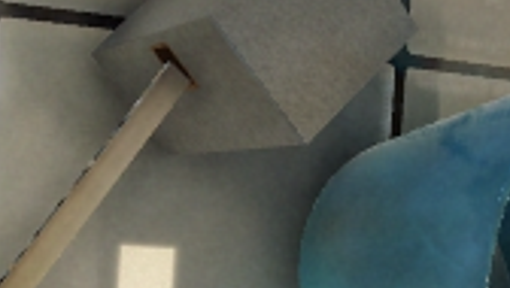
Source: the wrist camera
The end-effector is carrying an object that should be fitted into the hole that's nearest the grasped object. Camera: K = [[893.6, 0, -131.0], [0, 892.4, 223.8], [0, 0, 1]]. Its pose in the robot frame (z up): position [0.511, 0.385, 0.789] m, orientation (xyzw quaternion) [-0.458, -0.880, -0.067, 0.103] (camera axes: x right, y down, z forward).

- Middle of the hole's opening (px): (174,66)
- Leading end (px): (179,72)
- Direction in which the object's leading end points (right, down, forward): [0.62, -0.75, 0.21]
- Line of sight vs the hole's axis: 60.4°
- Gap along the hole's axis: 1.1 mm
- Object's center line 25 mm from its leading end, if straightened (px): (96,152)
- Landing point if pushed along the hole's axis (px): (182,68)

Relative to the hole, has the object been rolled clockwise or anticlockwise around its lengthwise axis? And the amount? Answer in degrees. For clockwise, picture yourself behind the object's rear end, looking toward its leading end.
Can't tell exactly from this view: somewhere between 31.0° clockwise and 14.0° anticlockwise. I'd look again from closer, or from another side.

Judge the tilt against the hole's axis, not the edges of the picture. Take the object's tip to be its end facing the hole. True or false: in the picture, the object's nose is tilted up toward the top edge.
True

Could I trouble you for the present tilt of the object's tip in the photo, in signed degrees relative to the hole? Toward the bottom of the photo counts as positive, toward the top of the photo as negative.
-7.6°

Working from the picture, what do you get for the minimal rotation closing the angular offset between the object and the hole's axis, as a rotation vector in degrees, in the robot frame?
[1, 4, -7]

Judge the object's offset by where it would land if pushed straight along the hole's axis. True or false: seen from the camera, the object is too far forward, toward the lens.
True

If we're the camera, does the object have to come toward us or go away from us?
away from us

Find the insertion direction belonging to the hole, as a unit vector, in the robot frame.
[-0.97, 0.22, 0.00]

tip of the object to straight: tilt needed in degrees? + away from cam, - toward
-2.1°

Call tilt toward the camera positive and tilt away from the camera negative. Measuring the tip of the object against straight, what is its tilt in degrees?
-2.1°
